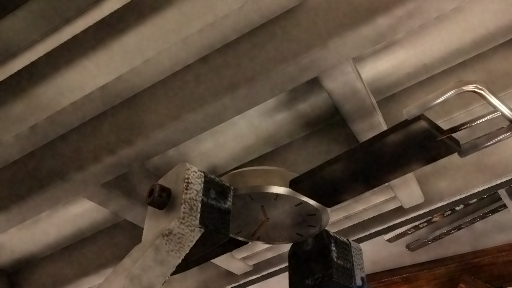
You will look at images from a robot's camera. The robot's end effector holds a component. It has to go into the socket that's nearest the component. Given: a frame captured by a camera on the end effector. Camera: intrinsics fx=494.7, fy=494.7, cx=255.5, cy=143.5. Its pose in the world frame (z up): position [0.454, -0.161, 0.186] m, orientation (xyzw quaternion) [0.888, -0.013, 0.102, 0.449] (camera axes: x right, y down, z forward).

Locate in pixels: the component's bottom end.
(268, 195)
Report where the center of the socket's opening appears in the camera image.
(240, 169)
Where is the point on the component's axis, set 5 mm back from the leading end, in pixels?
(267, 211)
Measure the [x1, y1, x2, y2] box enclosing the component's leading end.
[210, 163, 327, 222]
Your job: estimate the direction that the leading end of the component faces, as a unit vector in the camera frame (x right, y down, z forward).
[0.07, -0.81, 0.58]
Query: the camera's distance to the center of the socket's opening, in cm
14.8 cm
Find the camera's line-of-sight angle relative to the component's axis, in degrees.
60°
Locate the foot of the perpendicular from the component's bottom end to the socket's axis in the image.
(247, 199)
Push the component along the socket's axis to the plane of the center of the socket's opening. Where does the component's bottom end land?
(260, 165)
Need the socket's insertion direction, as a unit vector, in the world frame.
[0.00, 0.00, -1.00]
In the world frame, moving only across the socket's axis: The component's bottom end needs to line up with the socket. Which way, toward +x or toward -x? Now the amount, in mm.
-x, 6.1 mm
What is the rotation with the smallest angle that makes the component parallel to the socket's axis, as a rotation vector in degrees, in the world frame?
[-1, 15, 0]
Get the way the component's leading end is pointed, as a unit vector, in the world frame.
[0.26, 0.02, -0.97]
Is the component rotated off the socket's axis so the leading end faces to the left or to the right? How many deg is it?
right, 15°
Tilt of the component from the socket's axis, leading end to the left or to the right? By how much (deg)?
right, 15°
